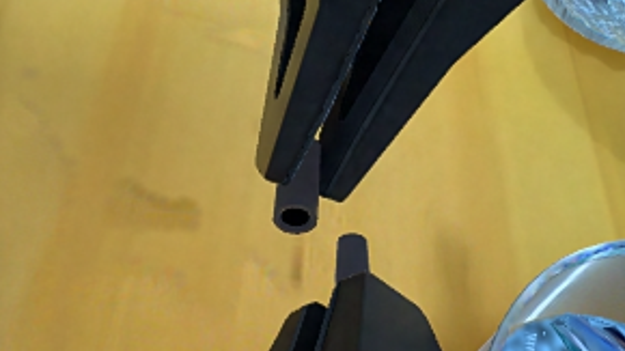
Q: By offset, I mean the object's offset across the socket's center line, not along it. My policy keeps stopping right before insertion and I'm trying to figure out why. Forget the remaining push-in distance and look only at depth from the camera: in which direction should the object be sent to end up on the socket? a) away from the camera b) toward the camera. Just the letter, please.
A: a

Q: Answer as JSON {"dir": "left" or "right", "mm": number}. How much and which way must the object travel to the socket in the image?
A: {"dir": "left", "mm": 9.7}

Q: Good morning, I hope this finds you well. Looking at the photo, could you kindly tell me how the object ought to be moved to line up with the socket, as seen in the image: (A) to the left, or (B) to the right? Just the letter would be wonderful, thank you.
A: A

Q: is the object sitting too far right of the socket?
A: yes
